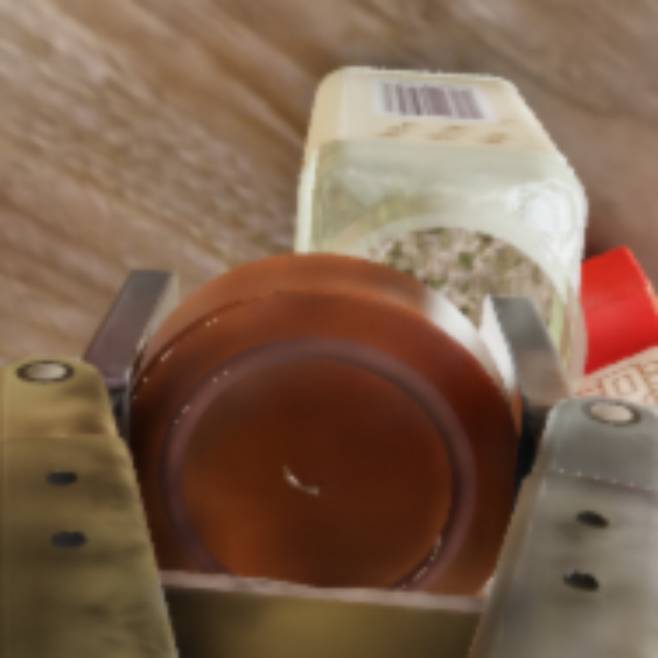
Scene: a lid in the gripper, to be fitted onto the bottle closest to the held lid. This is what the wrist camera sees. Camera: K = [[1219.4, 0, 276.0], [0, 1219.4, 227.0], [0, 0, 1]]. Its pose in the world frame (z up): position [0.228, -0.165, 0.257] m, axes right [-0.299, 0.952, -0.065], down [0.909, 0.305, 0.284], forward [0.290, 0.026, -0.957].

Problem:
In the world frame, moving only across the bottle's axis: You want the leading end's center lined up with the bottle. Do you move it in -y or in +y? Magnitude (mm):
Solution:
+y, 14.8 mm

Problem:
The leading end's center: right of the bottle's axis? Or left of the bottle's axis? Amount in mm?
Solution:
Left, 15.9 mm

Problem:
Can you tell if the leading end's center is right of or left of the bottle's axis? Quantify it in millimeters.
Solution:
Left, 15.9 mm

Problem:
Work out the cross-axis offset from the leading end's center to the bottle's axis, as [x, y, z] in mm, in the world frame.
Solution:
[-5.8, 14.8, 0.0]

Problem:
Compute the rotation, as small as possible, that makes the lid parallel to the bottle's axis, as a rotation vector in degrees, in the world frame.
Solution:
[1, 0, 0]

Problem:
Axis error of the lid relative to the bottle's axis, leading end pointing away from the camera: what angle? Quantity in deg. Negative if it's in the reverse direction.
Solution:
-1

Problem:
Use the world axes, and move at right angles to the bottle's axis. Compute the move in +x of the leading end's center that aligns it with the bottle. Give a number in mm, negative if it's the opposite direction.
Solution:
-5.8
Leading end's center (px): (318, 434)
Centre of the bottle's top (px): (442, 349)
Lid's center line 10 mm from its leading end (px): (317, 475)
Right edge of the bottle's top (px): (588, 343)
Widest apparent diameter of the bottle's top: 287 px
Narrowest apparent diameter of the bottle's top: 264 px
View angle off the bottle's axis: 22°
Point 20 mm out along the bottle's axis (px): (453, 413)
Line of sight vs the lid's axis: 27°
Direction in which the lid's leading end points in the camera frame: [0.05, -0.29, 0.95]
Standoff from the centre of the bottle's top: 24.3 mm
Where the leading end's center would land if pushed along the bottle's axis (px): (324, 354)
